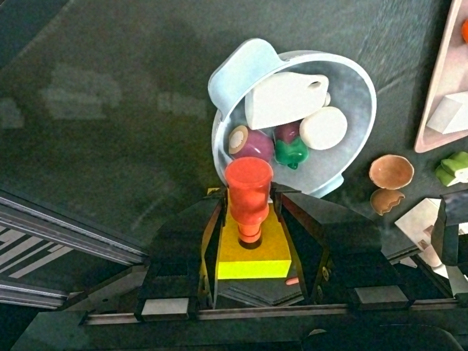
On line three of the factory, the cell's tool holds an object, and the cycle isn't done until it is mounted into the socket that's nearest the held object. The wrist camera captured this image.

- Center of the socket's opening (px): [249, 237]
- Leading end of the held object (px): [249, 233]
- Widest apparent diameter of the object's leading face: 22 px
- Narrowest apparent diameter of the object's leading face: 20 px
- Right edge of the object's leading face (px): [260, 233]
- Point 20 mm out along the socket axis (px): [249, 225]
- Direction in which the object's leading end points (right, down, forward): [0.06, 0.75, 0.66]
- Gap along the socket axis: 4.3 mm
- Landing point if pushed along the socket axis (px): [249, 235]
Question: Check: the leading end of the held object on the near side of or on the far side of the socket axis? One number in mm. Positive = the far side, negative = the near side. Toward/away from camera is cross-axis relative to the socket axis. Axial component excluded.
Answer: 1.9
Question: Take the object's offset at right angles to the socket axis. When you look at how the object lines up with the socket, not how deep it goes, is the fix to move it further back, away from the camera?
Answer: No
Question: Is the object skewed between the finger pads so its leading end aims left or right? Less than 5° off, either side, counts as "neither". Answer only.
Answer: neither
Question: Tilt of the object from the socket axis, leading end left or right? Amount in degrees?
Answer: 0°
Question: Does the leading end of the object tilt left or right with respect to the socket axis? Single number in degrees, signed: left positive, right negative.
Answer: 0
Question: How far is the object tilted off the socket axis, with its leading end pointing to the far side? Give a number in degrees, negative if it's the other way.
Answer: -1
